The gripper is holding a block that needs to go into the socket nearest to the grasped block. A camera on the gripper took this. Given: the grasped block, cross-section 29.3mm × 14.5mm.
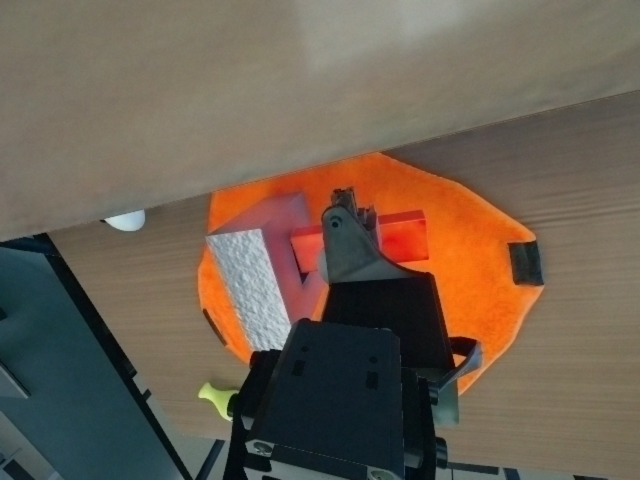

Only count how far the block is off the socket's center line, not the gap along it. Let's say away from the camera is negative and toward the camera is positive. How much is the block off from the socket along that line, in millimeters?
+6 mm

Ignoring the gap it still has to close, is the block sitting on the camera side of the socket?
Yes

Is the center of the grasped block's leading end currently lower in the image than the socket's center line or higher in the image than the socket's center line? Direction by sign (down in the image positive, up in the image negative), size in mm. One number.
-6

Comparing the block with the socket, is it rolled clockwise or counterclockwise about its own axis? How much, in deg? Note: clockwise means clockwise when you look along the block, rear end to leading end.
Counterclockwise, 5°

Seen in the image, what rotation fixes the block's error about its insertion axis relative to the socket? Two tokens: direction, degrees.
clockwise 5

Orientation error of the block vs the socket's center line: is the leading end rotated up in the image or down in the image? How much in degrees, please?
Down, 1°

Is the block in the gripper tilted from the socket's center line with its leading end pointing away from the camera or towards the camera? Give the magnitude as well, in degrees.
Towards, 1°

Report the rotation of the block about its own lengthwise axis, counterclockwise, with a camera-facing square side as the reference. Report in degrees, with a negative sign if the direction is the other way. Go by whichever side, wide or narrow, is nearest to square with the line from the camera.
28

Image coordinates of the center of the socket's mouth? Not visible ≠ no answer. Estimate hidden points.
[300, 258]

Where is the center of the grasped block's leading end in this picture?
[297, 250]

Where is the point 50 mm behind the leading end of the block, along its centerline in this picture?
[368, 241]

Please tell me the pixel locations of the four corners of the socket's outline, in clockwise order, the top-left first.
[298, 232], [309, 272], [302, 285], [290, 243]

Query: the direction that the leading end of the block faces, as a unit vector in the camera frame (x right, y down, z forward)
[-0.95, 0.13, 0.27]

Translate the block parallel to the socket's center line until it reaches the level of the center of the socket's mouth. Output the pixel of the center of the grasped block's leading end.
[296, 250]
